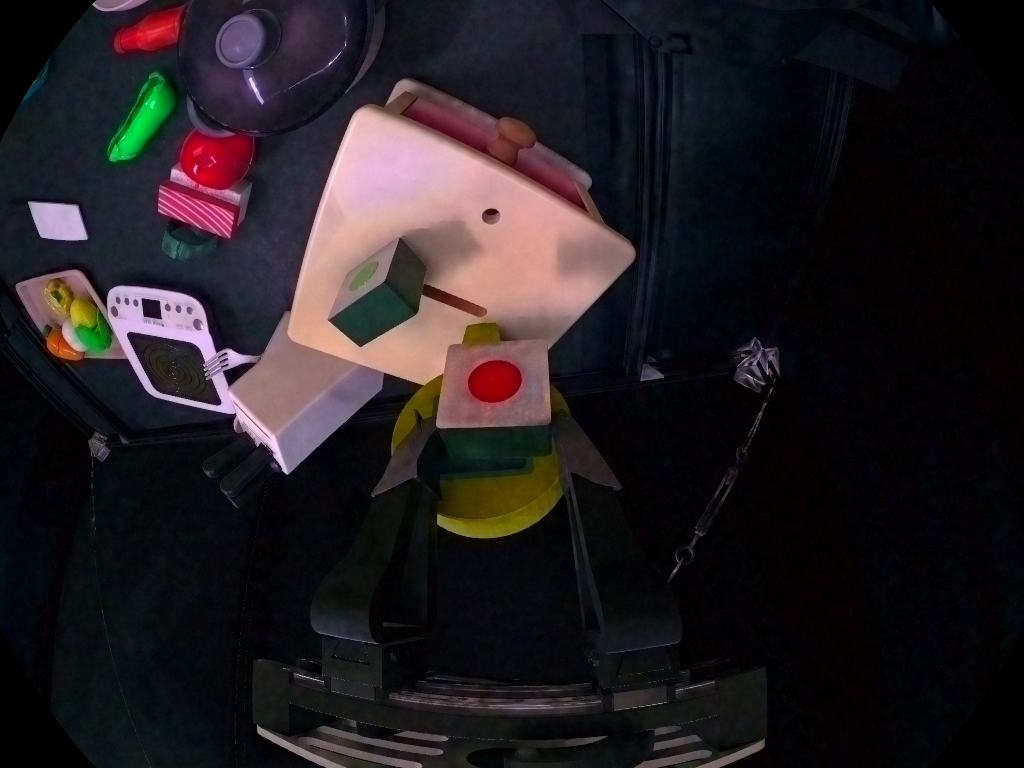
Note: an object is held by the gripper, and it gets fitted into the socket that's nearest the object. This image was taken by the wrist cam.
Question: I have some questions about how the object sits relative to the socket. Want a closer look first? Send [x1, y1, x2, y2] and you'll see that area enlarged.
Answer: [400, 290, 660, 550]
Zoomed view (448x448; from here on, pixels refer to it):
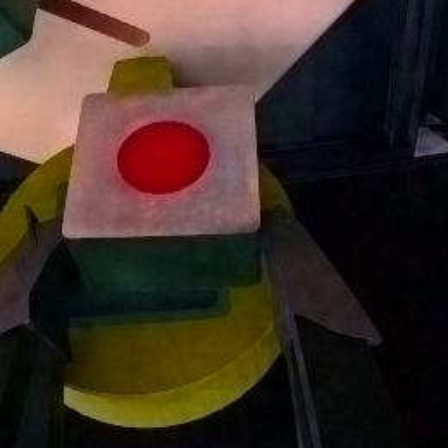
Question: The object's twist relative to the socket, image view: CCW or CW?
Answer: CW
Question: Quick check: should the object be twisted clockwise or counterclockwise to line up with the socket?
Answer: counterclockwise
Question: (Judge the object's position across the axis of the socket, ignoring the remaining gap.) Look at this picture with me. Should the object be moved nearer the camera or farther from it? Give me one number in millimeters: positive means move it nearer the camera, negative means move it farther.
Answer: -9.6 mm
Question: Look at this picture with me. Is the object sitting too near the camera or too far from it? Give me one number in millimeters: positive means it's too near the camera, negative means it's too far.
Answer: +9.6 mm
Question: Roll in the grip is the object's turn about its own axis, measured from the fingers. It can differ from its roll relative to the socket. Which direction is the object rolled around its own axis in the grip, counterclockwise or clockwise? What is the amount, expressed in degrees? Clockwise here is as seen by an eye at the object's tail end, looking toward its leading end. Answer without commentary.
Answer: 2° clockwise
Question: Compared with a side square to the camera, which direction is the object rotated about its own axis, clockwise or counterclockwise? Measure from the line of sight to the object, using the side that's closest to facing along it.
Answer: Clockwise
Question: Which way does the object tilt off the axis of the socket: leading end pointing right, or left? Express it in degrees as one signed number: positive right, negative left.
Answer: 0
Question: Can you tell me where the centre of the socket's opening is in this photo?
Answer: x=136, y=244
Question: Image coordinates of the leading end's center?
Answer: x=175, y=216
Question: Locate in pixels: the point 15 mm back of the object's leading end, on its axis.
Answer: x=166, y=175
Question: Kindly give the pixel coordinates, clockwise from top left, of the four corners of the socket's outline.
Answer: x=67, y=188, x=209, y=176, x=218, y=307, x=57, y=317
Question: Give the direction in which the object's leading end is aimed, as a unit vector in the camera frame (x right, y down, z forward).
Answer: [0.09, 0.62, 0.78]
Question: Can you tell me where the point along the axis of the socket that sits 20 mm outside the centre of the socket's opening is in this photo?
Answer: x=122, y=198
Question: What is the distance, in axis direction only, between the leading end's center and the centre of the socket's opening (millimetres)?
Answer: 21.6
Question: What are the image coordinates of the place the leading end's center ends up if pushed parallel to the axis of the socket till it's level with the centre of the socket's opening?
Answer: x=185, y=264
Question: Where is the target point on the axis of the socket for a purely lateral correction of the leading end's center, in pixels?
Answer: x=121, y=194
